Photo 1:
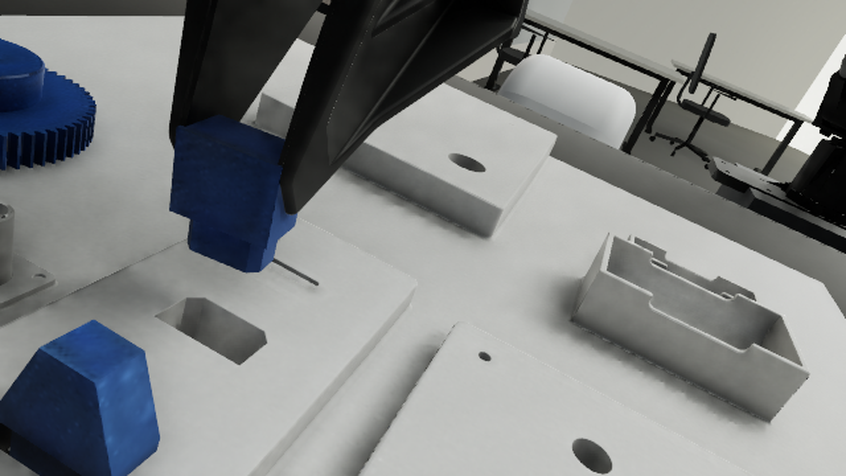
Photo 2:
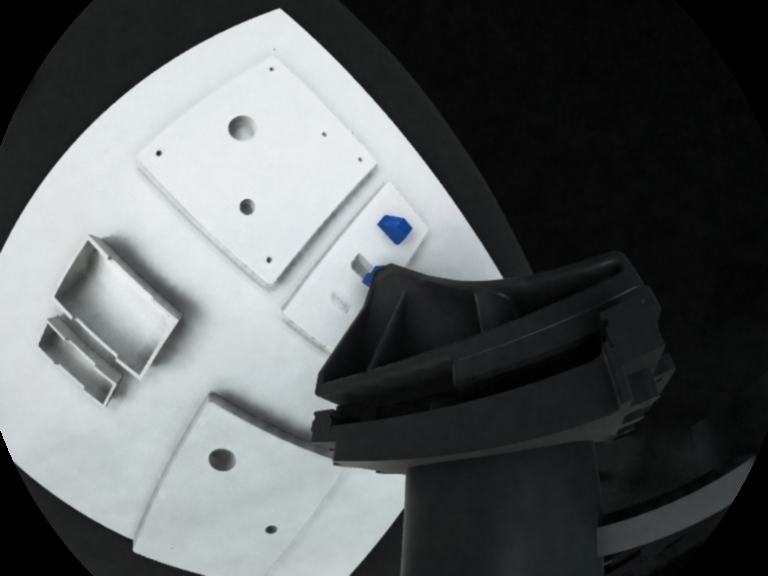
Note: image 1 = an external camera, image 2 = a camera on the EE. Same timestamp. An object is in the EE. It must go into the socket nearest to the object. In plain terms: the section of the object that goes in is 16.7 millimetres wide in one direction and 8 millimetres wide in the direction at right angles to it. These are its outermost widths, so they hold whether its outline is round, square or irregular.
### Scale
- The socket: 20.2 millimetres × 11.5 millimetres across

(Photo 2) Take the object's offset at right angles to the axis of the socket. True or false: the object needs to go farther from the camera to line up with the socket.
True
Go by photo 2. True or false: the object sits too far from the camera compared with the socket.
False
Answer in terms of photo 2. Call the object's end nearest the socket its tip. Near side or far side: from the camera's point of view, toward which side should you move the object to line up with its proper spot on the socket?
Far side
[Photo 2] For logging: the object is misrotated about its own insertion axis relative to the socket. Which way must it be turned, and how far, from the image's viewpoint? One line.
clockwise 5 degrees
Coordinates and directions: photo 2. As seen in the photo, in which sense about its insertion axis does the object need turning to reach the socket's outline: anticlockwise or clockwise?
clockwise
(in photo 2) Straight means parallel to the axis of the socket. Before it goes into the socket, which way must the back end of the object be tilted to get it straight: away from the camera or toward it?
The back end must be tilted 4° toward the camera.
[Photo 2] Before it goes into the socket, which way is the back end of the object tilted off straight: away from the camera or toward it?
The back end is tilted 4° away from the camera.
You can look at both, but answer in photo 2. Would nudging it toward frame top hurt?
No
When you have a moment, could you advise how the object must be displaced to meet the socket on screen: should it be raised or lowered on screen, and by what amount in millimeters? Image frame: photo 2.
Raised, 9.3 mm
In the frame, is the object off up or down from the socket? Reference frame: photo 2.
down
